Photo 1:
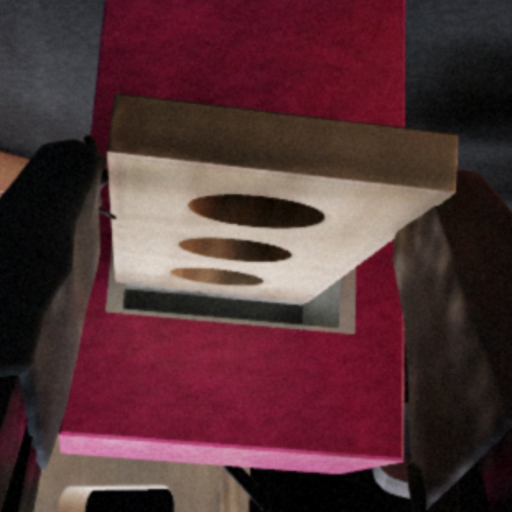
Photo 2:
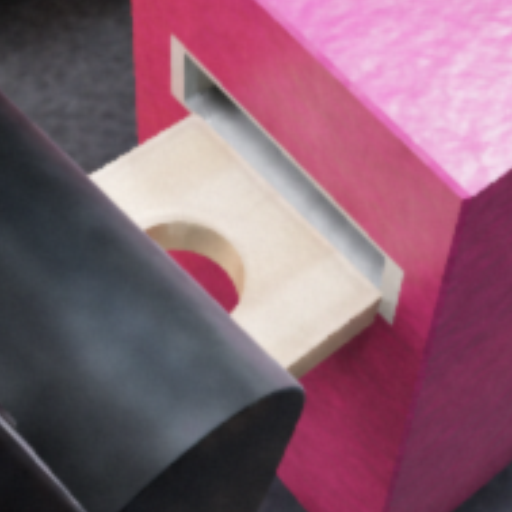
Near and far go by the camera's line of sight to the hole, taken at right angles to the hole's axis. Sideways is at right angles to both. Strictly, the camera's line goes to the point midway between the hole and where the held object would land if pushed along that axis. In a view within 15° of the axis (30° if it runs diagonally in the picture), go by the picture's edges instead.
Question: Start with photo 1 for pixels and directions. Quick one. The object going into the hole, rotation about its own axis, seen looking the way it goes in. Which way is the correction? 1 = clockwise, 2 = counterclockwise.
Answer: 2
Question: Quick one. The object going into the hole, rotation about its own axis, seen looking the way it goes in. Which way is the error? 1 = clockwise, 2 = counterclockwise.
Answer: 1
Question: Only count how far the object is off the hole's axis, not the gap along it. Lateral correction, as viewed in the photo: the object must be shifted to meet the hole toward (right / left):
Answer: Right
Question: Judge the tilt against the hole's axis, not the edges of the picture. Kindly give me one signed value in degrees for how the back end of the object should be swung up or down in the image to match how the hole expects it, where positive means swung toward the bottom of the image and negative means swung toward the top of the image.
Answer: -5°
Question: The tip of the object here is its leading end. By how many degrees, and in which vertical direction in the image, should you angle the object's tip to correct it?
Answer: 5° down
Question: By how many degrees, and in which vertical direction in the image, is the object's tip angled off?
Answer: 5° up
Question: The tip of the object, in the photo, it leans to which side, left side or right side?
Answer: right
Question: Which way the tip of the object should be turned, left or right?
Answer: It should be turned to the left.
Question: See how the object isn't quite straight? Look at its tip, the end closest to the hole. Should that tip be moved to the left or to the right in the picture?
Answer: Left
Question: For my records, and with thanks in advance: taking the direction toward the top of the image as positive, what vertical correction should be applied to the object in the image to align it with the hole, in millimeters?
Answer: -1.5 mm
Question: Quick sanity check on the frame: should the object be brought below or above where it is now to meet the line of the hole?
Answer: Below
